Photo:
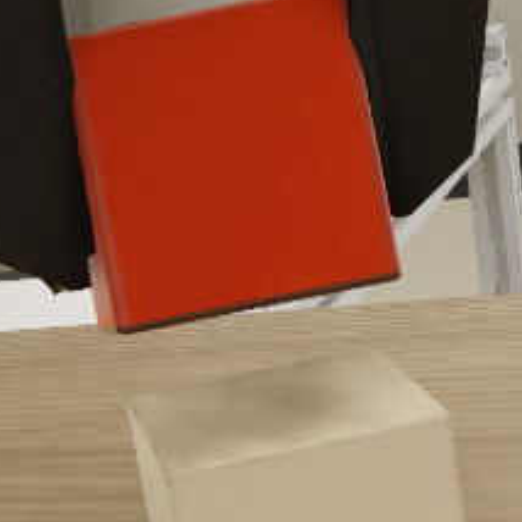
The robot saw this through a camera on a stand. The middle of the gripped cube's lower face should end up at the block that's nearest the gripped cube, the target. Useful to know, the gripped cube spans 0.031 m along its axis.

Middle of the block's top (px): [276, 403]
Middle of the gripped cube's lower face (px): [241, 309]
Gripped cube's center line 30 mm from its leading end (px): [188, 38]
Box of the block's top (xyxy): [123, 344, 453, 471]
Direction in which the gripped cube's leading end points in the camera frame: [0.20, 0.98, 0.04]
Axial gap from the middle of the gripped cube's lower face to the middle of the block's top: 11 mm
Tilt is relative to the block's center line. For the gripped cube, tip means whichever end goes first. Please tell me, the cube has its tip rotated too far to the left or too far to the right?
Too far to the right.
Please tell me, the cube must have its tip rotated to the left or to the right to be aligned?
To the left.
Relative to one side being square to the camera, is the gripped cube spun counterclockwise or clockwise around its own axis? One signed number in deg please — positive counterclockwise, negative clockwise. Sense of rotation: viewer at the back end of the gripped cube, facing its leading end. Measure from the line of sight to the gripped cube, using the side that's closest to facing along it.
9
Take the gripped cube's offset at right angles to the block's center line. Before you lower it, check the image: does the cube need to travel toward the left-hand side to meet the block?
No
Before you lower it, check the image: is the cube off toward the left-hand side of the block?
Yes
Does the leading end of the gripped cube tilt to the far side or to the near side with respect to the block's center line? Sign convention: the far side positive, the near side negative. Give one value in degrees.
-14
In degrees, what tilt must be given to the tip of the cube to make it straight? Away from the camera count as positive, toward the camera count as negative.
+14°
